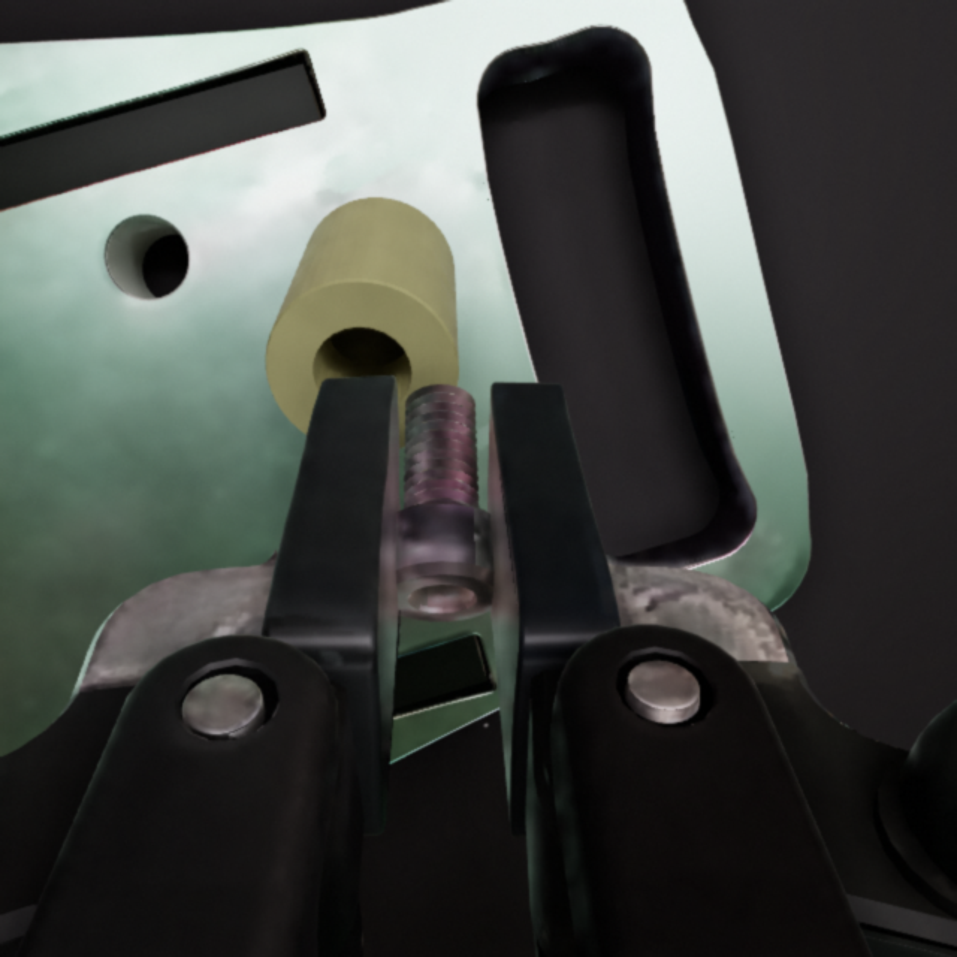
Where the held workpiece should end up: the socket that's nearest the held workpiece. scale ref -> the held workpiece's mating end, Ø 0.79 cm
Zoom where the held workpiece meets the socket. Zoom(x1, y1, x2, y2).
zoom(130, 260, 580, 710)
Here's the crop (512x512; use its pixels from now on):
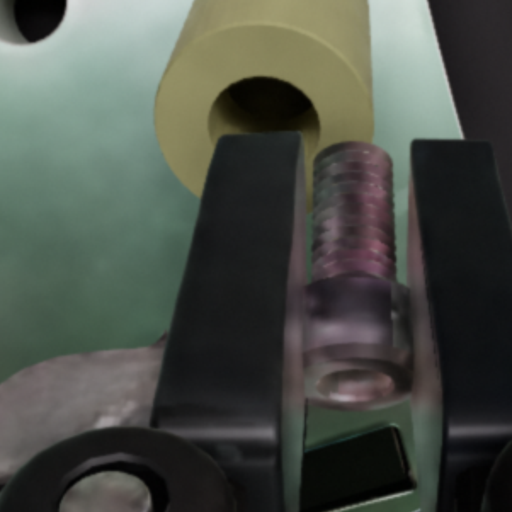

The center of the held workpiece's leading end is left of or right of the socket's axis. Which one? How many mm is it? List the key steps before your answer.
Leading end at [352, 166], socket at [264, 128]
Gap along the axis ≈ 8.0 mm
Pushed straight in, it lands at [353, 130]
Its miss has a component of 88.4 px right
Scale that way ≈ 9.53 px/mm
Offset = 88.4 / 9.53 = 9.3 mm
So: 9.3 mm right

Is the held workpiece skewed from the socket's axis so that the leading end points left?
yes

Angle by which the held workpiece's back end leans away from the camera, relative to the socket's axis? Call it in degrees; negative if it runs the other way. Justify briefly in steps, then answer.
Leading end at [352, 166]
20 mm back along its center line: [354, 348]
If it were straight, that would be at [352, 282]
The difference has a component of 79.1 px away from the camera
At about 9.47 px/mm, that's 79.1 / 9.47 = 8.4 mm
Its back end leans asin(8.4 / 20) = 25° that way, so its leading end points towards the camera
So: 25

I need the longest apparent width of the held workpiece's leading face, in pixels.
80

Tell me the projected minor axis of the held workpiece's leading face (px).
48

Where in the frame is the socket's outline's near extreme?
[267, 76]

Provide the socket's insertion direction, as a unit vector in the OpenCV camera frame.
[-0.04, -0.55, 0.84]

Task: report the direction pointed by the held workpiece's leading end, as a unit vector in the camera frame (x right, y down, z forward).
[-0.03, -0.85, 0.53]

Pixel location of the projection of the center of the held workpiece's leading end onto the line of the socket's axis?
[258, 164]
